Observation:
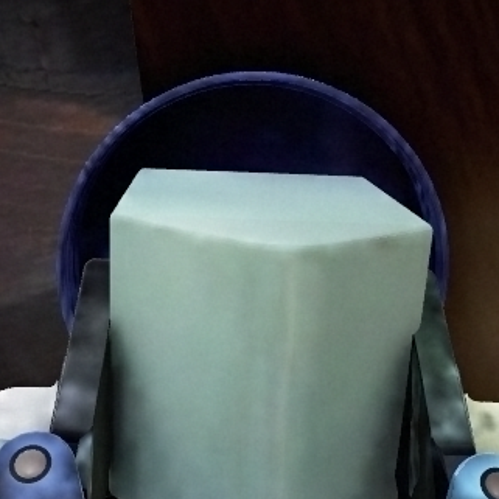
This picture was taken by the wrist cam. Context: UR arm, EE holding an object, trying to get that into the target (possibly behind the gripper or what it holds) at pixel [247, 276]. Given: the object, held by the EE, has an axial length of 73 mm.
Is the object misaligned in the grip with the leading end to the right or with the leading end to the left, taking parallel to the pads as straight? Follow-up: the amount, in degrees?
1° left
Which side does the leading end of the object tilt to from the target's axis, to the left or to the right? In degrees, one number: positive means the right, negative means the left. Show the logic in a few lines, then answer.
Leading end at (245, 279)
50 mm back along its center line: (257, 358)
If it were straight, that would be at (241, 356)
The difference has a component of 16.0 px to the right
At about 5.85 px/mm, that's 16.0 / 5.85 = 2.7 mm
Its back end leans asin(2.7 / 50) = 3° that way, so its leading end points to the left
Final answer: -3
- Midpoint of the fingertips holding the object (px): (256, 287)
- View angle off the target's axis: 15°
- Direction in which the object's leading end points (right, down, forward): [0.02, -0.30, 0.95]
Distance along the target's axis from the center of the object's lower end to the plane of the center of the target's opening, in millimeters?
Unclear when looking along the axis: about 0 to 10 mm. A look from the side would help.
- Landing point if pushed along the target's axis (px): (245, 277)
